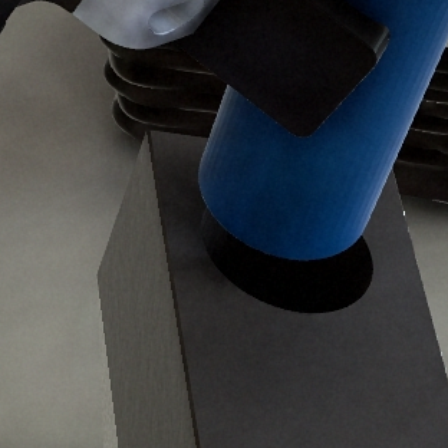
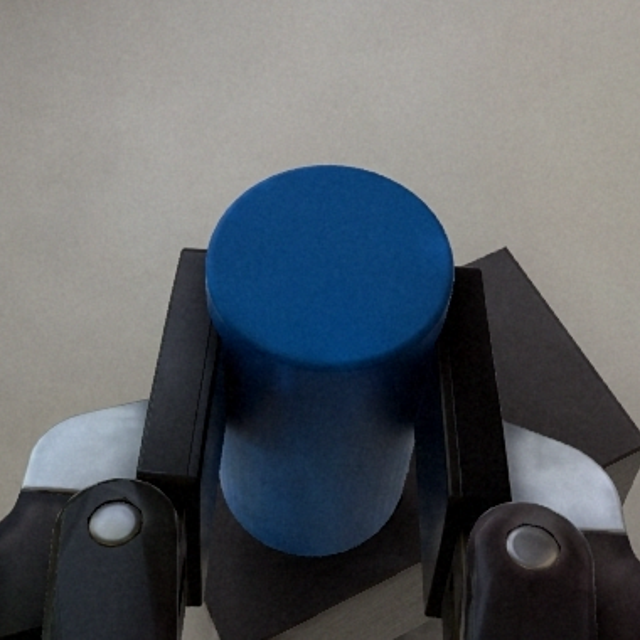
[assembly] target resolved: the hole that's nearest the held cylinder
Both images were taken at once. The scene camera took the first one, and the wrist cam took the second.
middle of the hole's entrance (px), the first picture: x=287, y=246
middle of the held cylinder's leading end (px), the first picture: x=282, y=195
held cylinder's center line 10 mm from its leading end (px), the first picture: x=299, y=152
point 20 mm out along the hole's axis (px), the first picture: x=325, y=156
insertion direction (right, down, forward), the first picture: [-0.29, 0.68, 0.67]
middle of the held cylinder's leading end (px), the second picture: x=312, y=467
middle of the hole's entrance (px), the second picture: x=316, y=466
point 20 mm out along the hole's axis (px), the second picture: x=311, y=413
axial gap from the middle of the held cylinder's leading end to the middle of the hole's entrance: 9.0 mm
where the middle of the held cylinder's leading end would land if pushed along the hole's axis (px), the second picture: x=314, y=489
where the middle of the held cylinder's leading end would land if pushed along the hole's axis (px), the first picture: x=266, y=234
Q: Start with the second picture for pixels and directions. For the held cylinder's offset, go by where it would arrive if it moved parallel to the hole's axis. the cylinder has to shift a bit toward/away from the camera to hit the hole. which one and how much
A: away, 3.9 mm
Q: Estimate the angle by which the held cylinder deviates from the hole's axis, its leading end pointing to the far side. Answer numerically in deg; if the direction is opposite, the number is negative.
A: 0
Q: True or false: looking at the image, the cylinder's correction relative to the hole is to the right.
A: True
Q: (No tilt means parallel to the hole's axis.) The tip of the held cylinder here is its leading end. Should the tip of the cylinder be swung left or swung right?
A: It should be swung right.
